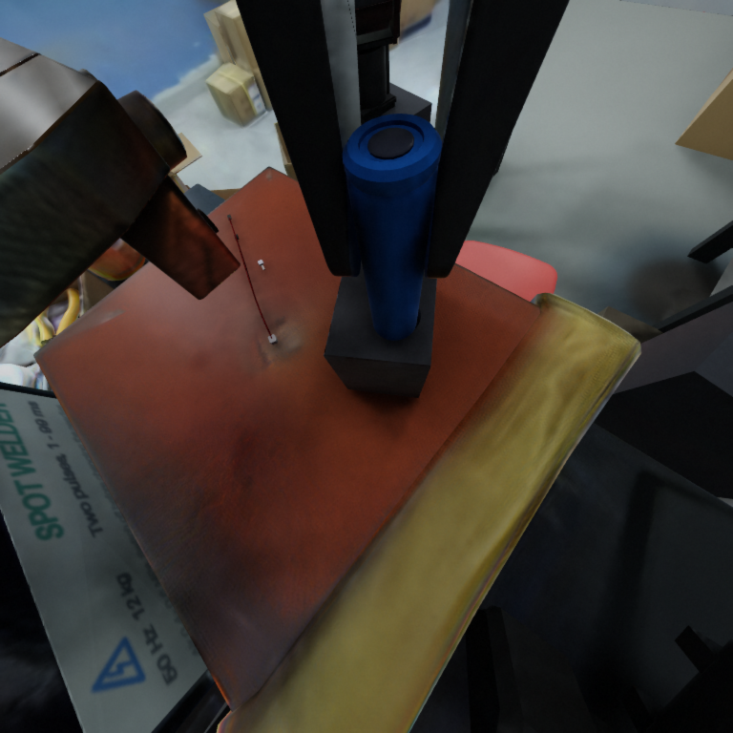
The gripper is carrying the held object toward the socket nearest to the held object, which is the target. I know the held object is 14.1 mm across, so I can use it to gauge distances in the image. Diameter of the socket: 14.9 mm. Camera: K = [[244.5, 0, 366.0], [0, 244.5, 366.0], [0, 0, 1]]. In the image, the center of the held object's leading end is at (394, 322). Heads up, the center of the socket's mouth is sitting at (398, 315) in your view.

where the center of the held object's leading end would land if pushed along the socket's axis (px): (394, 322)
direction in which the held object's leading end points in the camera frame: [0.12, 0.34, 0.93]
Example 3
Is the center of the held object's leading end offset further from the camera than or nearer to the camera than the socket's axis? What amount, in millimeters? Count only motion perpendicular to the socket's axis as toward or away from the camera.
3 mm nearer
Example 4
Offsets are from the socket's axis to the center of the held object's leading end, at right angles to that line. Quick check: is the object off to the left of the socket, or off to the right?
It's off to the left.
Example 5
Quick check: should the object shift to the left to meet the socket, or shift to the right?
It should shift to the right.
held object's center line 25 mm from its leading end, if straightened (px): (394, 268)
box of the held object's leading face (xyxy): [373, 304, 416, 341]
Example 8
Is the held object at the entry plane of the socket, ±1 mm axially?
yes
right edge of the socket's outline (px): (421, 314)
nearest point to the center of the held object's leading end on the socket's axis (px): (398, 315)
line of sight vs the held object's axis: 30.1 degrees
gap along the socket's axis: 0 mm
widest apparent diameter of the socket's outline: 45 px
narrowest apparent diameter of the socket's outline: 39 px
